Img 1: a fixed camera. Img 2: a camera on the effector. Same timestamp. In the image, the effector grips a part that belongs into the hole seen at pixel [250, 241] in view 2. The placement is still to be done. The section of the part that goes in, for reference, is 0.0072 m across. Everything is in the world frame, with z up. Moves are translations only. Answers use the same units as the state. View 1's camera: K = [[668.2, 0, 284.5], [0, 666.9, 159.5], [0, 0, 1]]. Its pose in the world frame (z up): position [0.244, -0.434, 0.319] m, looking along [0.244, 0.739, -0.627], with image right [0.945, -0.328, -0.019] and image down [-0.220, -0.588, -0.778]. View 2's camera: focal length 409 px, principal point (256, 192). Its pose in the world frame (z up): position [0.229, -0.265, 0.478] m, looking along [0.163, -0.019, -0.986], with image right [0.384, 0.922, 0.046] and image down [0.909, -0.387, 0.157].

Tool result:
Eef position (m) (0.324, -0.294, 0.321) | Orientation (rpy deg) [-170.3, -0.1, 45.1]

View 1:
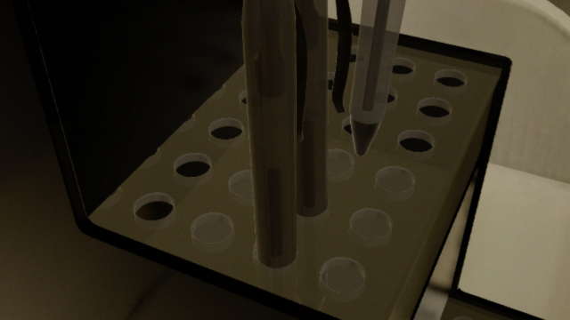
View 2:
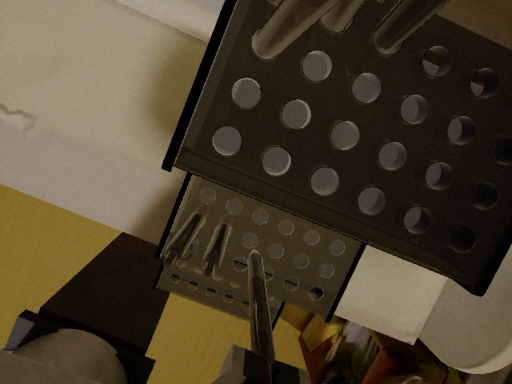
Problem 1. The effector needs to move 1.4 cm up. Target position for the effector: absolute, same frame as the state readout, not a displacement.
(0.324, -0.294, 0.335)

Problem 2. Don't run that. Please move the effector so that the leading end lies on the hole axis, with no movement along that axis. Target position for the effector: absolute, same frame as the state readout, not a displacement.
(0.316, -0.294, 0.321)
